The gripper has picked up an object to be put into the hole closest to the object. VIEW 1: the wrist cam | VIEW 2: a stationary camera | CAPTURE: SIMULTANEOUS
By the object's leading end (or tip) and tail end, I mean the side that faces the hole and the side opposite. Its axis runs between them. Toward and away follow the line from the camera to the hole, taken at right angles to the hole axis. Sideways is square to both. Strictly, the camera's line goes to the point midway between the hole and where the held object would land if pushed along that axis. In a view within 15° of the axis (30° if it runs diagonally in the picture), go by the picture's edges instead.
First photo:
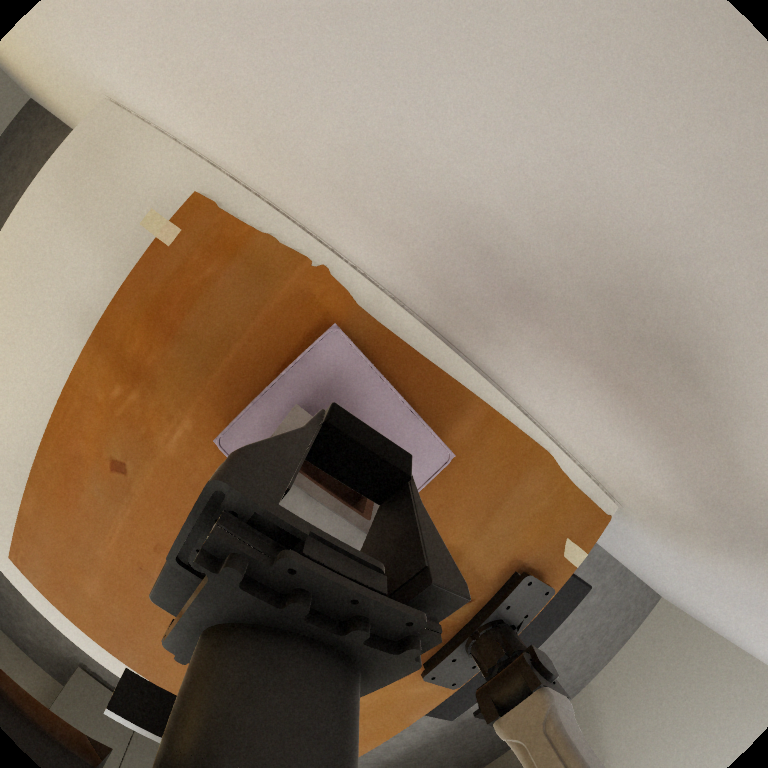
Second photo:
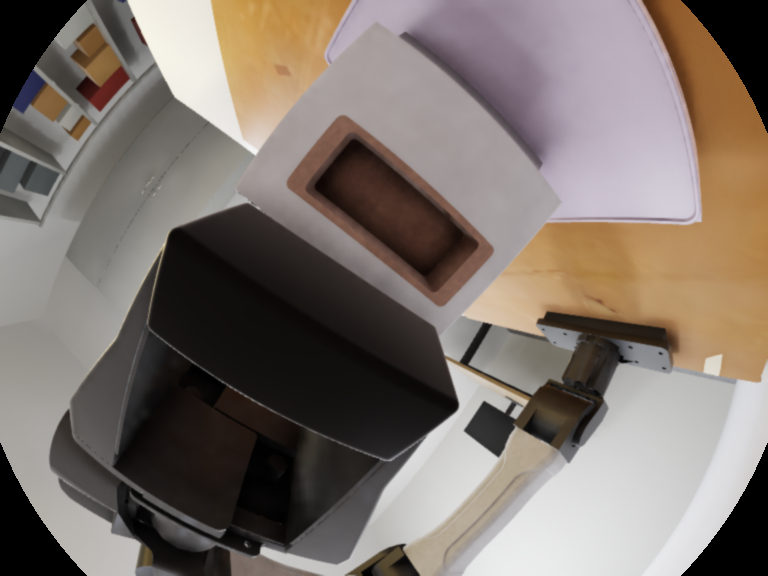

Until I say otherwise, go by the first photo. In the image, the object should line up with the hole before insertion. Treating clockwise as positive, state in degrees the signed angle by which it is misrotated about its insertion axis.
-4°
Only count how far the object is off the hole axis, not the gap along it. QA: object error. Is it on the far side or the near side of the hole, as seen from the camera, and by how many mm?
Near side, 23.8 mm
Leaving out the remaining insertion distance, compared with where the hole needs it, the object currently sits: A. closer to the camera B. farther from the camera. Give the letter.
A
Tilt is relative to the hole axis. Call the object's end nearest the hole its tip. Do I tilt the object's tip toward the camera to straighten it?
Yes.
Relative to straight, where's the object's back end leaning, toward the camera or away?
It's leaning toward the camera.
